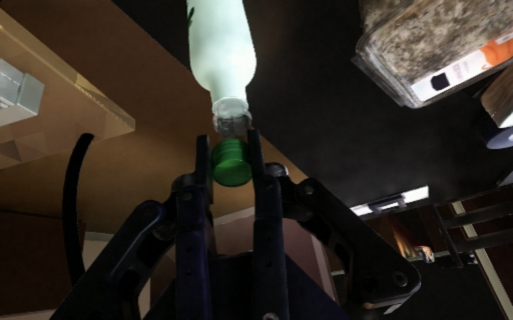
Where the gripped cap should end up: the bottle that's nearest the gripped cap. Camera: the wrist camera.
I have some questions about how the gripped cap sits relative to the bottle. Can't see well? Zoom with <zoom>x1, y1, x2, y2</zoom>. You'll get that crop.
<zoom>170, 100, 280, 210</zoom>
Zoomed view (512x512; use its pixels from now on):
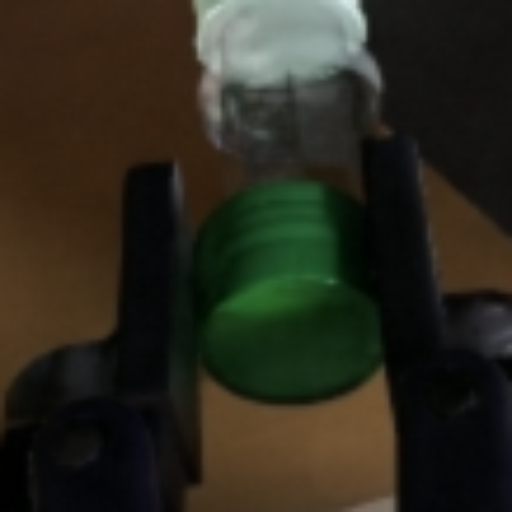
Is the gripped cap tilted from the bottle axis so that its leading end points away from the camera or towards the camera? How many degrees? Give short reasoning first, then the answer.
If it were straight, the gripped cap would be seen about 62° from end-on
It's seen about 45° from end-on
Its rear end leans 62 - 45 = 17° towards the camera, so its leading end points away from the camera
Final answer: away, 17°
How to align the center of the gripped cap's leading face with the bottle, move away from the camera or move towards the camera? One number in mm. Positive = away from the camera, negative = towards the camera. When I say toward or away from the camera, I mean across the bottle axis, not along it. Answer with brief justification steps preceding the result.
Leading end at (289, 248), bottle at (306, 200)
Gap along the axis ≈ 6.9 mm
Pushed straight on, it lands at (283, 203)
Its miss has a component of 0.2 px away from the camera
Scale that way ≈ 3.73 px/mm
Offset = 0.2 / 3.73 = 0.1 mm
Final answer: -0.1
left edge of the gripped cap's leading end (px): (191, 257)
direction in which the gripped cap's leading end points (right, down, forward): [-0.10, -0.72, 0.68]
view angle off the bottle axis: 60°
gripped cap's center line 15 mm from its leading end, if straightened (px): (303, 350)
